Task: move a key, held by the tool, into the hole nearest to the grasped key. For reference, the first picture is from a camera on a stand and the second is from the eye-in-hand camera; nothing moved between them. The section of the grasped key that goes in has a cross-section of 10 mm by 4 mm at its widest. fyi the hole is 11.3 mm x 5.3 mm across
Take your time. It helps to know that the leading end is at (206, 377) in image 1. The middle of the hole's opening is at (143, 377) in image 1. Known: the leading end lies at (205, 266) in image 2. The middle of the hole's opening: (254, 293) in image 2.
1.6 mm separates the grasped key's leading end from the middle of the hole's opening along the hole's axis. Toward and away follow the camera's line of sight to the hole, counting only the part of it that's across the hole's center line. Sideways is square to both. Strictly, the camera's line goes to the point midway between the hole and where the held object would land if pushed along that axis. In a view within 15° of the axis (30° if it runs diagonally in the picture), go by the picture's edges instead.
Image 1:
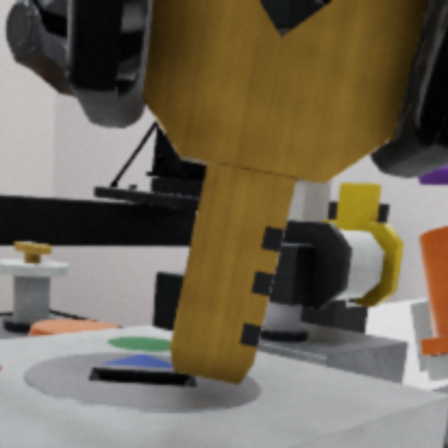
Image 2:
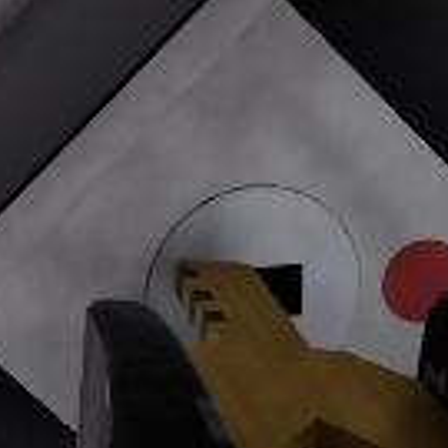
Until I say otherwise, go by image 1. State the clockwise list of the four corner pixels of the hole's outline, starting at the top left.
(96, 368), (188, 374), (192, 385), (94, 379)

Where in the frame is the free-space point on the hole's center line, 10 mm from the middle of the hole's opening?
(148, 298)

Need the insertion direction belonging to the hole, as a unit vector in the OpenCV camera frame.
[-0.06, 0.97, 0.25]

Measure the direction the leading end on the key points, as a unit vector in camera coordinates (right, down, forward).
[-0.19, 0.96, 0.23]

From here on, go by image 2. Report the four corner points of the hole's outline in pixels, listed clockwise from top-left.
(210, 275), (298, 268), (296, 311), (210, 318)

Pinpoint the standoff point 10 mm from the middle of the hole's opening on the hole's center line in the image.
(290, 329)

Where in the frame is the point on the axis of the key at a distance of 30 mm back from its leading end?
(287, 396)

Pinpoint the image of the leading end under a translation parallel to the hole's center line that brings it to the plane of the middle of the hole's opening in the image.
(200, 261)

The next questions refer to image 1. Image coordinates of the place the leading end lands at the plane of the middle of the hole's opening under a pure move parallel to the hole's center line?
(205, 390)

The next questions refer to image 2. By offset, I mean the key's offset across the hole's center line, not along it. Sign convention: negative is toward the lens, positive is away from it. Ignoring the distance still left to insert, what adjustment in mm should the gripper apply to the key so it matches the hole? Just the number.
8.8

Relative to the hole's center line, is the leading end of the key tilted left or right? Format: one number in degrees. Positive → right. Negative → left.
+6

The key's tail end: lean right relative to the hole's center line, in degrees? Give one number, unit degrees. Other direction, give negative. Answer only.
-6

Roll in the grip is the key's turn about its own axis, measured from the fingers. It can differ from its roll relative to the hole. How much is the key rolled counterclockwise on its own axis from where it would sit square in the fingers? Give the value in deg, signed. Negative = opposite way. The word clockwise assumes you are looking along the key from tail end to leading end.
-2

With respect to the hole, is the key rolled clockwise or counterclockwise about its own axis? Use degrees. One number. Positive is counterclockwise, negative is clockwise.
-5

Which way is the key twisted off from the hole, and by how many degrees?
Clockwise, 5°
